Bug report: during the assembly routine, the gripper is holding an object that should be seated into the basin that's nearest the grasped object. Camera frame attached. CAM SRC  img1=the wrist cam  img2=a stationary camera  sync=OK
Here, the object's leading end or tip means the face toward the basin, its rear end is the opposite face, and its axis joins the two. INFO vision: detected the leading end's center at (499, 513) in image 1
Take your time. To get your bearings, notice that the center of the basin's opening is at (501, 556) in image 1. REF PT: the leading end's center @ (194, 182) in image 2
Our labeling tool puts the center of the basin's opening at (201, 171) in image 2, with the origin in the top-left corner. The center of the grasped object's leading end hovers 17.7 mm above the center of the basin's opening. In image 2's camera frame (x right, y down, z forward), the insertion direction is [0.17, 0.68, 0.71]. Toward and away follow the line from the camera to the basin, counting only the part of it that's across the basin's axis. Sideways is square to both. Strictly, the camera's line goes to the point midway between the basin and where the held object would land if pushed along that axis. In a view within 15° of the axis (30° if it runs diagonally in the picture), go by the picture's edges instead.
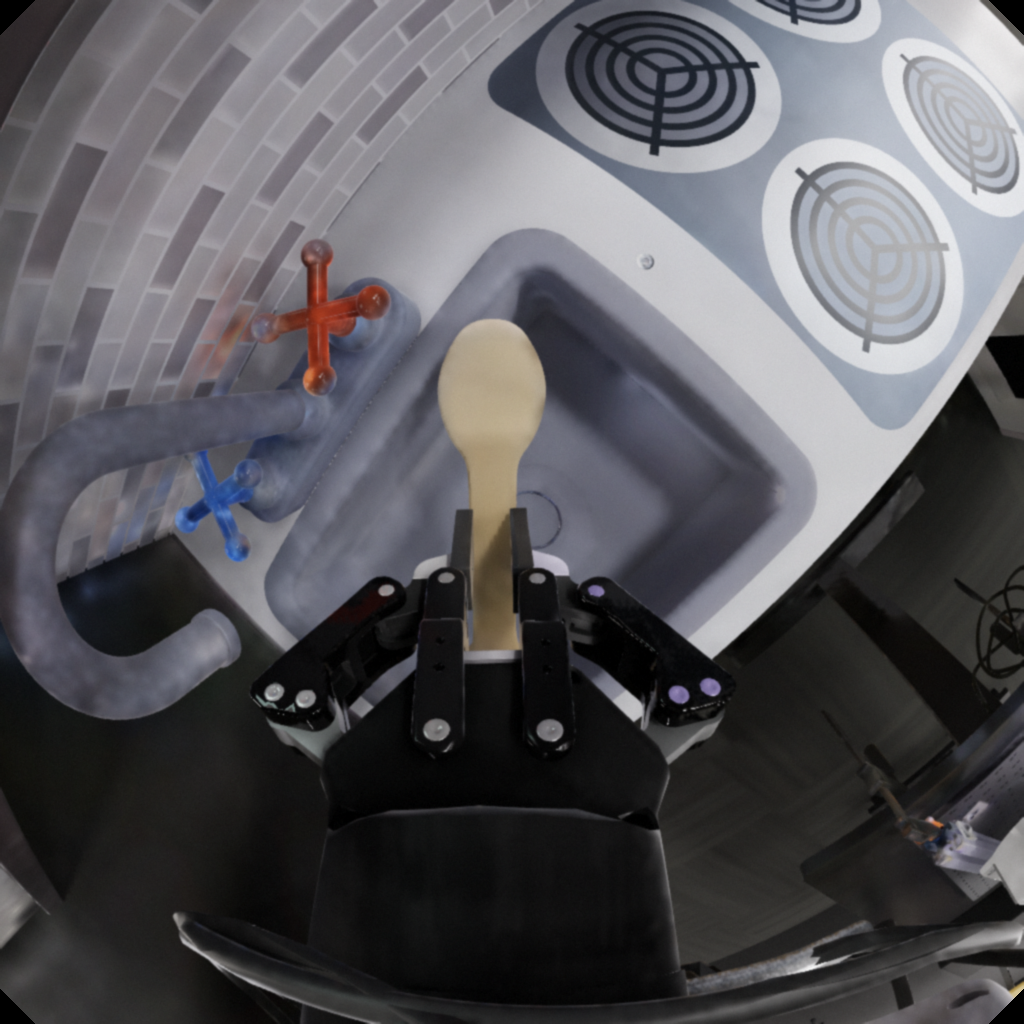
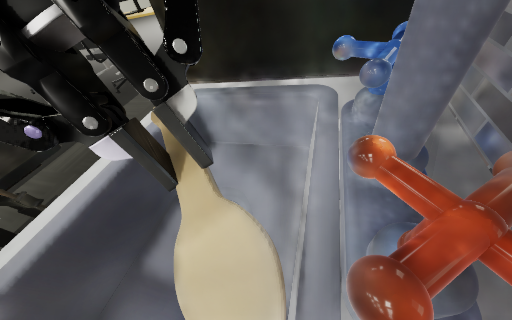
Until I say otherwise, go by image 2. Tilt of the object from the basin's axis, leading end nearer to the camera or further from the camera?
further

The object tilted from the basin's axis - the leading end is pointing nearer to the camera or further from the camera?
further

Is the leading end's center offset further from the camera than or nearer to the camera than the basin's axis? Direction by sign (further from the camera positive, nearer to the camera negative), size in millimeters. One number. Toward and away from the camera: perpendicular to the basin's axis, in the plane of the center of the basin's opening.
-24.2

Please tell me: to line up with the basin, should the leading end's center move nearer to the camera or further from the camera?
further
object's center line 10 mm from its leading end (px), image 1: (498, 516)
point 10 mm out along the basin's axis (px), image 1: (496, 564)
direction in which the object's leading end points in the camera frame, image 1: [-0.02, -0.12, 0.99]
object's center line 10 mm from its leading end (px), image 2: (184, 175)
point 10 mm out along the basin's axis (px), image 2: (196, 162)
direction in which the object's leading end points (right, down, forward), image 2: [0.30, 0.49, 0.82]
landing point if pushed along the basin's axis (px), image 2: (205, 199)
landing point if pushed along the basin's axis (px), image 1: (507, 503)
